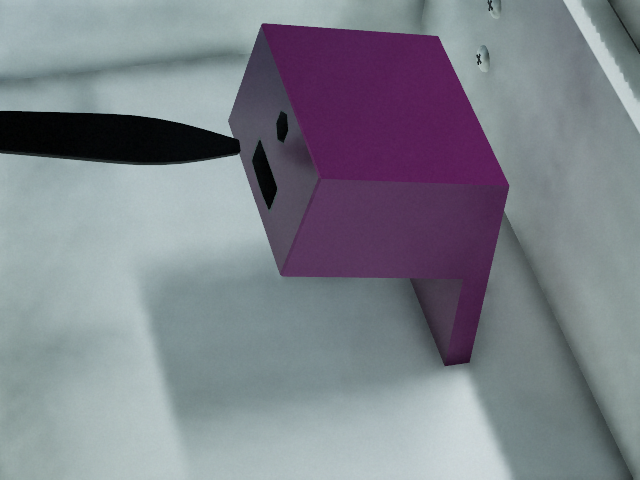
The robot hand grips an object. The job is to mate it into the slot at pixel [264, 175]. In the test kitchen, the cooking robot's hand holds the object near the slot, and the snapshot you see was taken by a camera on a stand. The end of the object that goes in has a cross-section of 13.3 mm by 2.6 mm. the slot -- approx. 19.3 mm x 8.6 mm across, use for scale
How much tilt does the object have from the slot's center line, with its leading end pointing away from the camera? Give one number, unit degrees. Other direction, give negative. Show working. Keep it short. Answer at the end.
Leading end at [238, 147]
50 mm back along its center line: [53, 137]
If it were straight, that would be at [50, 138]
The difference has a component of 2.5 px towards the camera
At about 1.0 px/mm, that's 2.5 / 1.0 = 2.5 mm
Its rear end leans asin(2.5 / 50) = 3° that way, so its leading end points away from the camera
Answer: 3
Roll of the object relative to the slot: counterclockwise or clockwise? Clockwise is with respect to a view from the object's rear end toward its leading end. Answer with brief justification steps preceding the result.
Across its leading end, its midline runs from [237, 139] to [239, 154]
Matched to the slot, that would run from [236, 141] to [240, 152]
So it's rolled about 22° clockwise
Answer: clockwise
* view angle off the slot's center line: 69°
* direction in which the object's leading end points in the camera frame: [0.90, 0.03, 0.44]
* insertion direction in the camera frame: [0.92, 0.02, 0.39]
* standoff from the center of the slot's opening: 6.8 mm
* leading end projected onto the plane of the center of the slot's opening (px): [263, 148]
